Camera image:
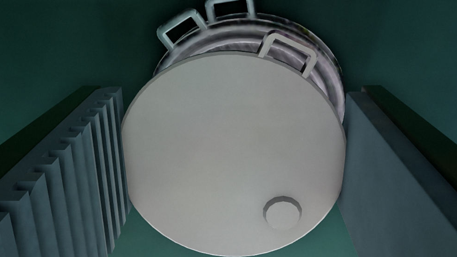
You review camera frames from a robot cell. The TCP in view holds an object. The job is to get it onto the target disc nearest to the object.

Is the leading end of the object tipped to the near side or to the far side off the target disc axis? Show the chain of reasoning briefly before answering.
Leading end at [236, 151]
10 mm back along its center line: [234, 178]
If it were straight, that would be at [234, 189]
The difference has a component of 9.6 px to the near side
At about 4.46 px/mm, that's 9.6 / 4.46 = 2.2 mm
Its rear end leans asin(2.2 / 10) = 13° that way, so its leading end points to the far side
So: far side
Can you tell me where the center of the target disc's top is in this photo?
[240, 106]
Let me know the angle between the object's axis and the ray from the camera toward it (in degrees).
26°
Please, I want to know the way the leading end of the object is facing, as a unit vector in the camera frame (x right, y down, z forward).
[0.04, -0.41, 0.91]
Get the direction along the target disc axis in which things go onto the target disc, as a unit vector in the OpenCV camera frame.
[0.04, -0.59, 0.80]
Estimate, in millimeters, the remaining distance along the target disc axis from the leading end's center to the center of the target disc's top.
15.3 mm
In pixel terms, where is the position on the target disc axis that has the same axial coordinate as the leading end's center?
[237, 152]
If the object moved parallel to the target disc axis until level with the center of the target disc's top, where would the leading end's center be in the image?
[239, 106]
